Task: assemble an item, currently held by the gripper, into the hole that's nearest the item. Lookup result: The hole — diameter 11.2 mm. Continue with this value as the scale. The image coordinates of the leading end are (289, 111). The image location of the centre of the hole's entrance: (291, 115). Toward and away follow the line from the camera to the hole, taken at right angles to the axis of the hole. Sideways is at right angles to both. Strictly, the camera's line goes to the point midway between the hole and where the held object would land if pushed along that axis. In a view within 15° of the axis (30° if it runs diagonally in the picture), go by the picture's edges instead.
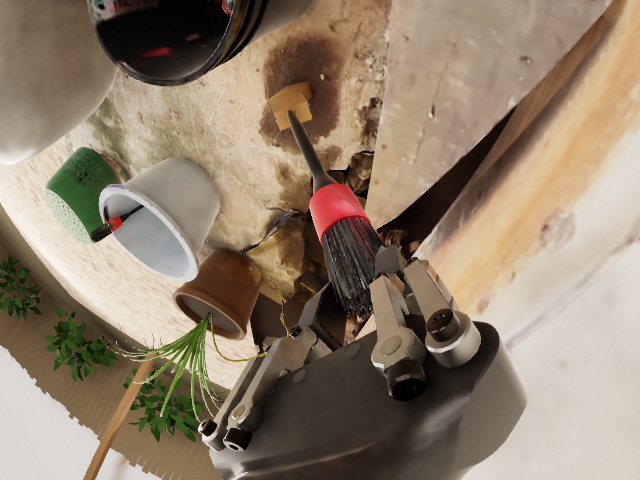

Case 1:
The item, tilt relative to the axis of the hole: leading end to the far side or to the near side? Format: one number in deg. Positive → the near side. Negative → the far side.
4
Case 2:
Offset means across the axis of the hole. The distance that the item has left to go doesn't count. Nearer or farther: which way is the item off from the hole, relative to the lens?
Nearer
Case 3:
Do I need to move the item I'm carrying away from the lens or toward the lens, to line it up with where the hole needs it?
I need to move it away from the lens.
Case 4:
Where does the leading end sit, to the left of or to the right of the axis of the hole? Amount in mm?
left, 0.3 mm
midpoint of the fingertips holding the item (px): (362, 261)
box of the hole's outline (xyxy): [286, 110, 297, 120]
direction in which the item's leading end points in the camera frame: [-0.27, -0.74, 0.62]
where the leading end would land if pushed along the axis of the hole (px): (288, 109)
